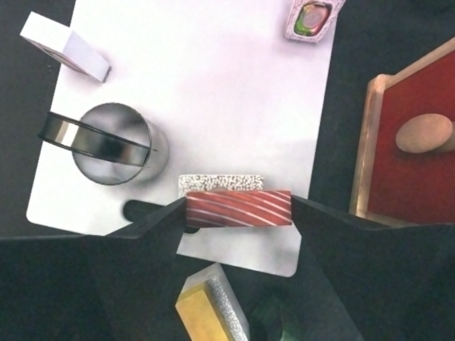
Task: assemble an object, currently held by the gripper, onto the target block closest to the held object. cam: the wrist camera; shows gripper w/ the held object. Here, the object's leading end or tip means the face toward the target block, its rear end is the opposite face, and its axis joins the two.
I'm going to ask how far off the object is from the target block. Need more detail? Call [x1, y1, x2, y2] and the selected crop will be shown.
[130, 70, 340, 280]
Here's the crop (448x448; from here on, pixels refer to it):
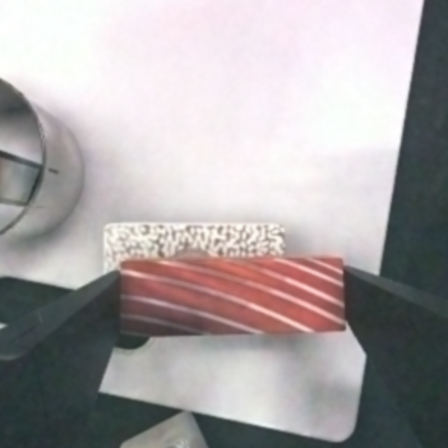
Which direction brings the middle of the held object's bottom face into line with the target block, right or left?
Left
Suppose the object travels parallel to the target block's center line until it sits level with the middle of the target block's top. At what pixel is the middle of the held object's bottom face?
(230, 287)
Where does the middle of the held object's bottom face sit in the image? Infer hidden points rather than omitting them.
(230, 290)
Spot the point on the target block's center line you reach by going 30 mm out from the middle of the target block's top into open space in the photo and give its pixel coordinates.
(185, 287)
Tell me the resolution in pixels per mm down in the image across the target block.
2.6
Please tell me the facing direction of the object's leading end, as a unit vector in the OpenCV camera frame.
[-0.05, 0.05, 1.00]
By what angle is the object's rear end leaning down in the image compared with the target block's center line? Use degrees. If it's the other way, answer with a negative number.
0
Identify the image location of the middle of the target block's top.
(193, 271)
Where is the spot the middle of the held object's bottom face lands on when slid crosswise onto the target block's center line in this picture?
(192, 274)
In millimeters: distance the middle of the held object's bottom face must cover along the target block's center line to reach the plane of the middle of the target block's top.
Unclear from nearly end-on: probably 0 to 12 mm. A look from the side would help.
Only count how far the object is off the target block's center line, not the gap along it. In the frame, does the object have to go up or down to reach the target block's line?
It has to go up in the frame.
